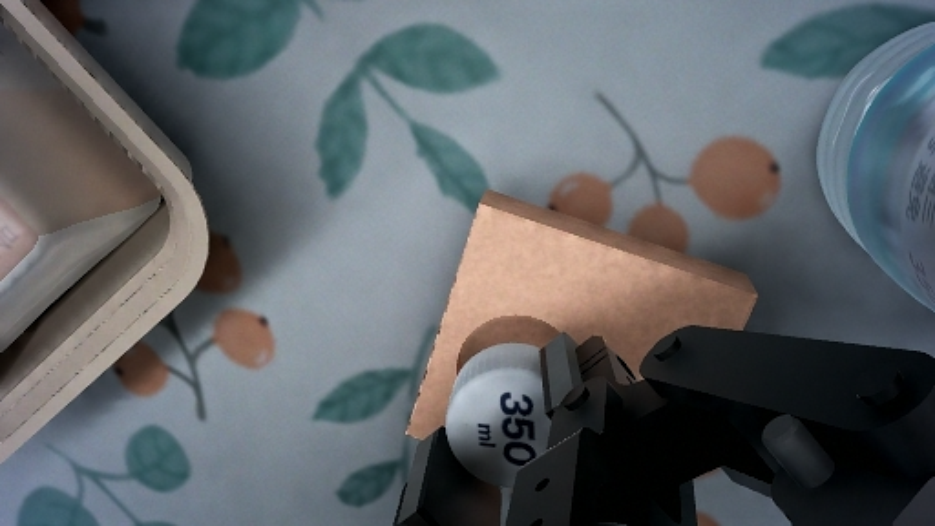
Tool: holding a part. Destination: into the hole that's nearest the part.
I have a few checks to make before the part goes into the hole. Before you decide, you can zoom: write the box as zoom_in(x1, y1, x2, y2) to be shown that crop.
zoom_in(350, 190, 620, 460)
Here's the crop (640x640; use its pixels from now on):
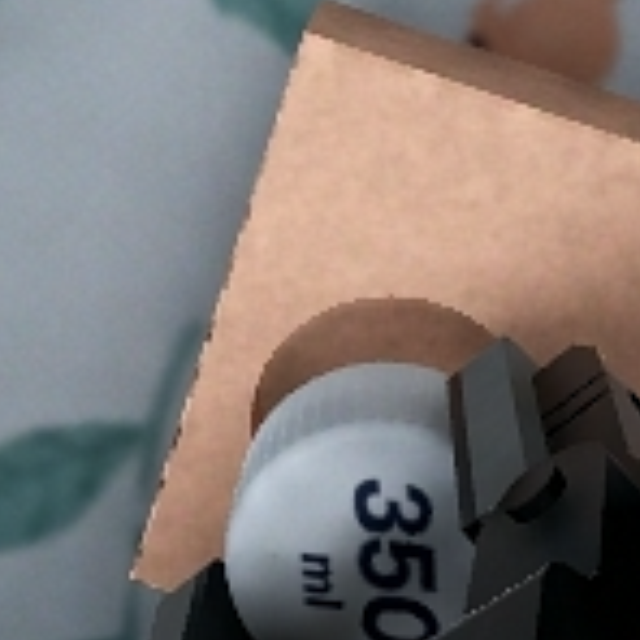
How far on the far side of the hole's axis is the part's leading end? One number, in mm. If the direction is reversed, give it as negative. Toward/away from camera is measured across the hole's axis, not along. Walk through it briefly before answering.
Leading end at x=389, y=500, hole at x=394, y=432
Gap along the axis ≈ 24.3 mm
Pushed straight in, it lands at x=406, y=398
Its miss has a component of 34.6 px toward the camera
Scale that way ≈ 8.29 px/mm
Offset = 34.6 / 8.29 = 4.2 mm
Answer: -4.2
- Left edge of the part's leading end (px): x=241, y=475
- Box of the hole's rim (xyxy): [250, 296, 541, 562]
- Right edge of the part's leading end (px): x=539, y=525
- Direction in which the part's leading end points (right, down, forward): [0.10, -0.30, 0.95]
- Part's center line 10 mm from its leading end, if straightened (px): x=381, y=549
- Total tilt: 2 deg
